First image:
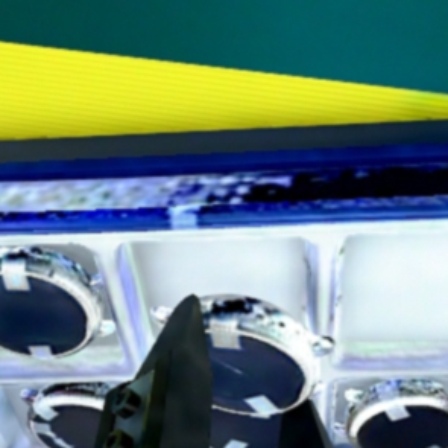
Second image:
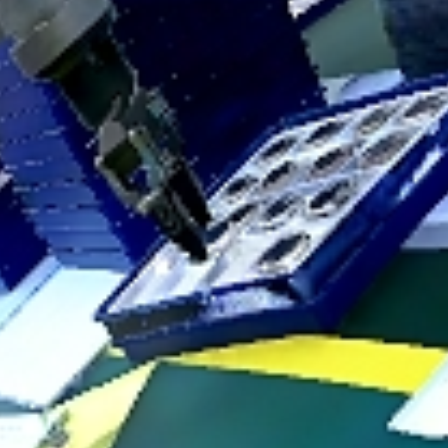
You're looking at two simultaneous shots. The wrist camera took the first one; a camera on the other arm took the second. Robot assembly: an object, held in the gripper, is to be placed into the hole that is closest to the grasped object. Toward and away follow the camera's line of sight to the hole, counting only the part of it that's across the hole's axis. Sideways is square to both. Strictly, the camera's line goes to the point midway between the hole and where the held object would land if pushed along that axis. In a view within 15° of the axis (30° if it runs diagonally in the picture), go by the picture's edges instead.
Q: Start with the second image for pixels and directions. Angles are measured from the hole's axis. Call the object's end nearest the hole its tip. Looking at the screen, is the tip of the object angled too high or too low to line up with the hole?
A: Too low
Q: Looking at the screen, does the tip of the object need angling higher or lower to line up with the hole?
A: Higher
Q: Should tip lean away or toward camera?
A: toward
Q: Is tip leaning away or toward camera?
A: away
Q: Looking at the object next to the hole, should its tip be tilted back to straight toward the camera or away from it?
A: Its tip should be tilted back toward the camera.
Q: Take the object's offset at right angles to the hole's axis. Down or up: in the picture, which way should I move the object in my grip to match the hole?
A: up
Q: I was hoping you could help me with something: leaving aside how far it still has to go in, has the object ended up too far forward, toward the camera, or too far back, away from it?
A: back
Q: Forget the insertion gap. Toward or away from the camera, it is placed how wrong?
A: Too far away from the camera
